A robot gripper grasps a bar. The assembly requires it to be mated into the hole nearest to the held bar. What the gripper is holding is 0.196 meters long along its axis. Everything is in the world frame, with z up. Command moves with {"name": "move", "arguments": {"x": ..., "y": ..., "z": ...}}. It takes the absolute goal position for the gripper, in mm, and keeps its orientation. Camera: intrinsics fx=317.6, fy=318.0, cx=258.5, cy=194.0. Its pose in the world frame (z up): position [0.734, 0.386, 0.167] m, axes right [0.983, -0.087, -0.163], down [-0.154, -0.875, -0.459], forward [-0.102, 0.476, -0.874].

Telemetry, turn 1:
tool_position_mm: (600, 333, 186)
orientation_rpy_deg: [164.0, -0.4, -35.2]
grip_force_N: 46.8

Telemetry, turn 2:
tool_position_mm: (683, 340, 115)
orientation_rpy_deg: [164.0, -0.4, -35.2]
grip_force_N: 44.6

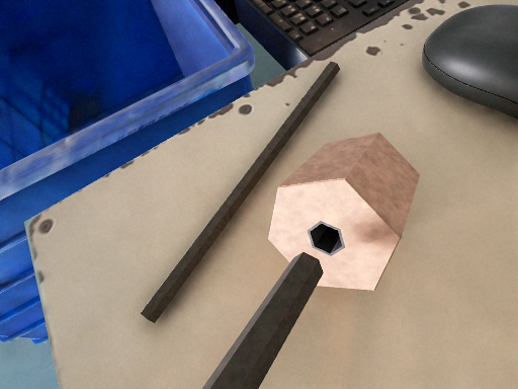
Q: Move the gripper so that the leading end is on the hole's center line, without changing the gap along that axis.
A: {"name": "move", "arguments": {"x": 683, "y": 340, "z": 115}}
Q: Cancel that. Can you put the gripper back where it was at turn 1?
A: {"name": "move", "arguments": {"x": 600, "y": 333, "z": 186}}
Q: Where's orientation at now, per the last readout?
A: [164.0, -0.4, -35.2]
